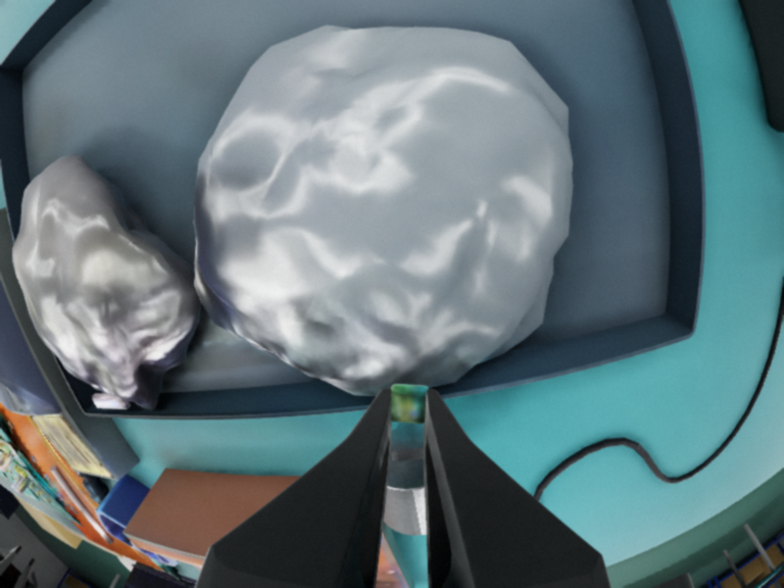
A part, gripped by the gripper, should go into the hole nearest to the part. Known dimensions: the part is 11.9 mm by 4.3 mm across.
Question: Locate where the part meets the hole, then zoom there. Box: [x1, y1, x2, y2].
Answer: [350, 340, 500, 490]
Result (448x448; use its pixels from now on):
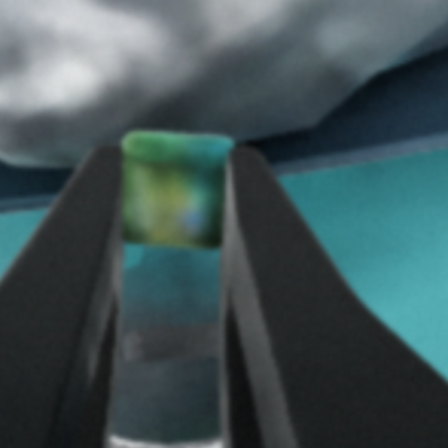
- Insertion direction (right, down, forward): [0.15, 0.93, 0.33]
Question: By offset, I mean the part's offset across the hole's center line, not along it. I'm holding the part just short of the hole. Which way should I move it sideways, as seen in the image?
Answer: Left.
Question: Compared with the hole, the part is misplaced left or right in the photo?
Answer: Right
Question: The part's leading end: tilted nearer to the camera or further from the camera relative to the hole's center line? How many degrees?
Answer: Further, 1.6 degrees
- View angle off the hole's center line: 44.1 degrees
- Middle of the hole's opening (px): (177, 342)
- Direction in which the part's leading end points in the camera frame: [-0.04, 0.94, 0.34]
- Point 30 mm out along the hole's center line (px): (143, 151)
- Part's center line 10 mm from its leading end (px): (177, 168)
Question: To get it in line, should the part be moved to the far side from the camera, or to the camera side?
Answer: To the far side from the camera, 4.1 mm.
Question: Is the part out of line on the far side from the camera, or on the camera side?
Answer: On the camera side, 4.1 mm.
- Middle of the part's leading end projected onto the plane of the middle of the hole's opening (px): (192, 363)
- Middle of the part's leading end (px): (171, 240)
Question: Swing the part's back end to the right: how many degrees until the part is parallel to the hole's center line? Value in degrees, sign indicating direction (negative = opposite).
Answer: -11.0
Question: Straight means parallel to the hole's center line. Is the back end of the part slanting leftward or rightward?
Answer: It slants rightward.
